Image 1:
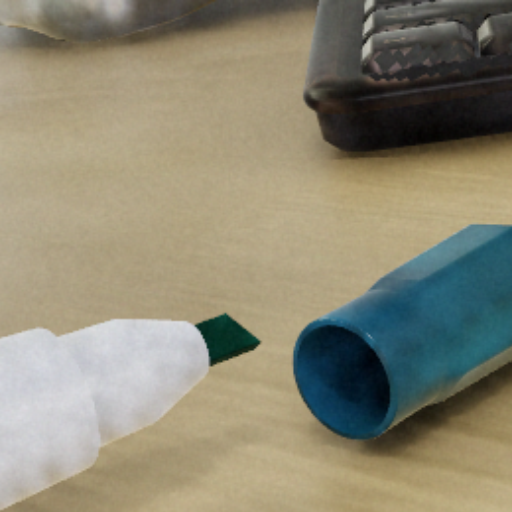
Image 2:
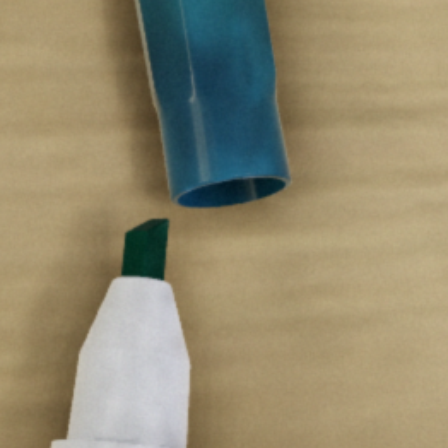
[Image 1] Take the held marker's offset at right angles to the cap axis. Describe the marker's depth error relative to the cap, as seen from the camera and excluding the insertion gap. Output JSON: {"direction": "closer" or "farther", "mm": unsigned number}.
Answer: {"direction": "farther", "mm": 6.5}
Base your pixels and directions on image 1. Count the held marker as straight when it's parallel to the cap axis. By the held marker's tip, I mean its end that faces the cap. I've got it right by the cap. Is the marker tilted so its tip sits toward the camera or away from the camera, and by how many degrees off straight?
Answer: Tip toward the camera, 12°
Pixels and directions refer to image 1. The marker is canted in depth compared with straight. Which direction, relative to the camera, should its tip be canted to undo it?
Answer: Away from the camera
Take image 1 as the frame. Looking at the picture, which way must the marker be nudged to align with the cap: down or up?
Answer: Down
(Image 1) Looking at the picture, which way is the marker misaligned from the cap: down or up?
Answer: Up
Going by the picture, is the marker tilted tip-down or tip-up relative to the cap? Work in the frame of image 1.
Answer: tip-down
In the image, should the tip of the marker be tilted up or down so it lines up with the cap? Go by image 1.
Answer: up
